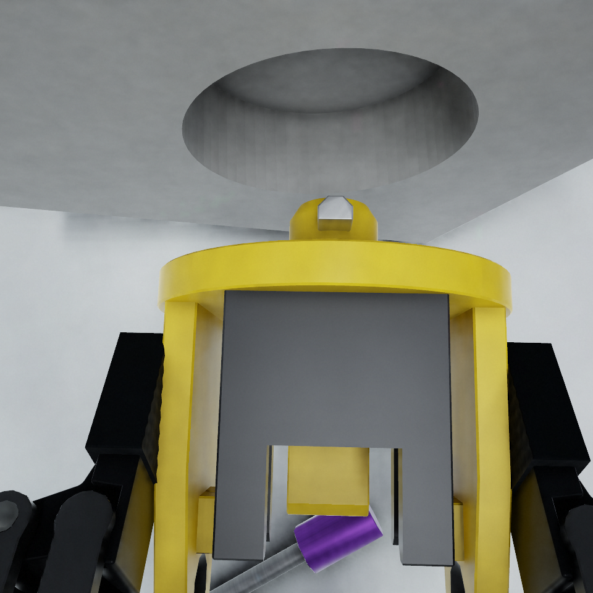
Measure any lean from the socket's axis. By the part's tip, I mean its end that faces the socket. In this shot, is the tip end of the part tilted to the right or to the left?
It's tilted to the right.

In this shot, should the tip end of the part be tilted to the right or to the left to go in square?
It should be tilted to the left.

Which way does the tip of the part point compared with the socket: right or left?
Right

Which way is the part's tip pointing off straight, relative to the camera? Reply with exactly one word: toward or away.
toward

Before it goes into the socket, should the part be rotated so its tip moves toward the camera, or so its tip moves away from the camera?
It should be rotated so its tip moves away from the camera.

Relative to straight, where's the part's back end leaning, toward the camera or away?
It's leaning away from the camera.

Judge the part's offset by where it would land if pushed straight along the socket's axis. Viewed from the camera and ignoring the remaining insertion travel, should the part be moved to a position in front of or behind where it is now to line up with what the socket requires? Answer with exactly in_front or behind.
behind

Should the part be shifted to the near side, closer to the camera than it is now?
No

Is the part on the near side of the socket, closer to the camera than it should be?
Yes
